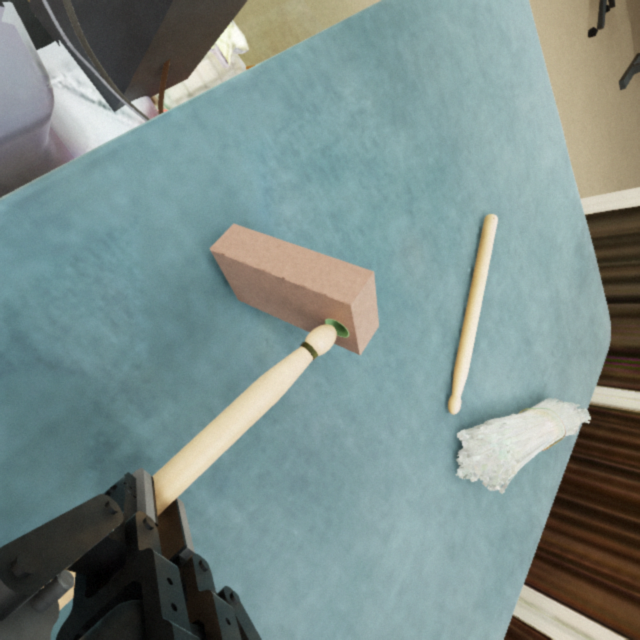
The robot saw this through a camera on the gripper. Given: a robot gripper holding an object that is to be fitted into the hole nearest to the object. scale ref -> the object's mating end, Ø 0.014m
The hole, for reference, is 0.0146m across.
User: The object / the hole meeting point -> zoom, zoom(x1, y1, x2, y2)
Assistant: zoom(270, 270, 390, 390)
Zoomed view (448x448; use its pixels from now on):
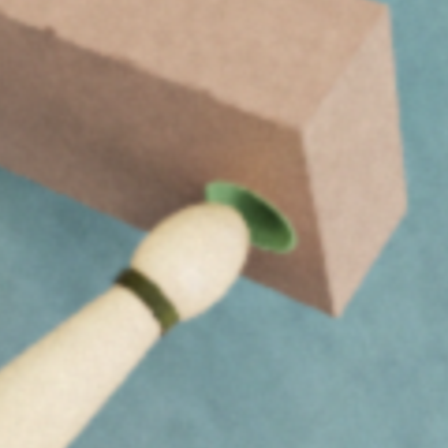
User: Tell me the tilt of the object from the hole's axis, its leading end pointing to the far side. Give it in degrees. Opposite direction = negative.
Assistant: -5
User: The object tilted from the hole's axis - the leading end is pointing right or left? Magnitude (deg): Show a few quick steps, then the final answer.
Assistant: Leading end at [237, 215]
30 mm back along its center line: [93, 351]
If it were straight, that would be at [127, 374]
The difference has a component of 41.9 px left
At about 7.03 px/mm, that's 41.9 / 7.03 = 6.0 mm
Its back end leans asin(6.0 / 30) = 12° that way, so its leading end points right
Final answer: 12 deg right
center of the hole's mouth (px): [250, 217]
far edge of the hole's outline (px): [238, 233]
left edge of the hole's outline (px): [209, 189]
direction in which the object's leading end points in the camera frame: [0.70, -0.64, 0.31]
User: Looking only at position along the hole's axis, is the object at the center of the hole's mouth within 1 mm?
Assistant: yes
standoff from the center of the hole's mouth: 0.6 mm
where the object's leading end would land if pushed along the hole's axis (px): [239, 212]
